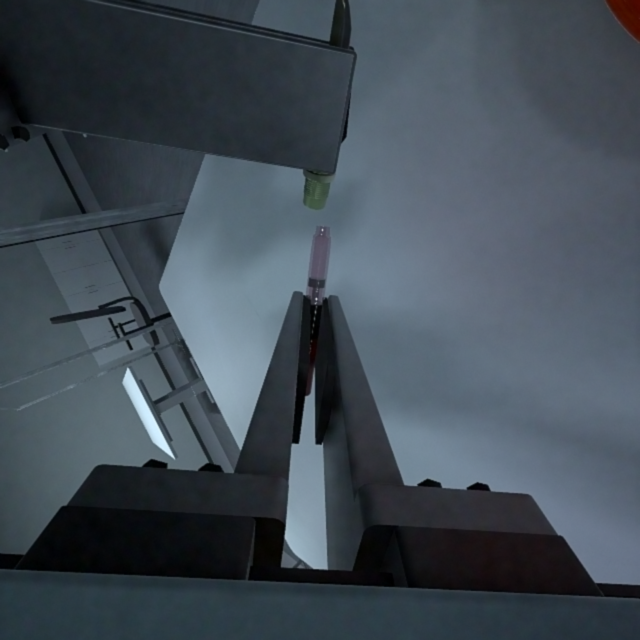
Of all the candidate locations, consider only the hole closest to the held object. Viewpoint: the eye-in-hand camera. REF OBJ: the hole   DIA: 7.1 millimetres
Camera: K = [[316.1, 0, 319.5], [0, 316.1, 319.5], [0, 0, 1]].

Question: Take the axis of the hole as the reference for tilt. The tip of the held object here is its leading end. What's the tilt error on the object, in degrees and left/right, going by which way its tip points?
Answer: 4° left

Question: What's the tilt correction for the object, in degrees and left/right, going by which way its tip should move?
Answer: 4° right

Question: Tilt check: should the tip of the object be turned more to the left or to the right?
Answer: right

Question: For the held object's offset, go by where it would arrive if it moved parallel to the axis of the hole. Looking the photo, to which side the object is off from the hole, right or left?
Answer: Right

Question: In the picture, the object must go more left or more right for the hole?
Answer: More left

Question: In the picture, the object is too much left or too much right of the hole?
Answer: Too much right

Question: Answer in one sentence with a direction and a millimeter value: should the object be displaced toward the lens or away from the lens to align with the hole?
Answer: It should be displaced 4.0 mm away from the lens.

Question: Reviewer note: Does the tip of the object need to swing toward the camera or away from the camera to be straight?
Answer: The tip needs to swing 26° toward the camera.
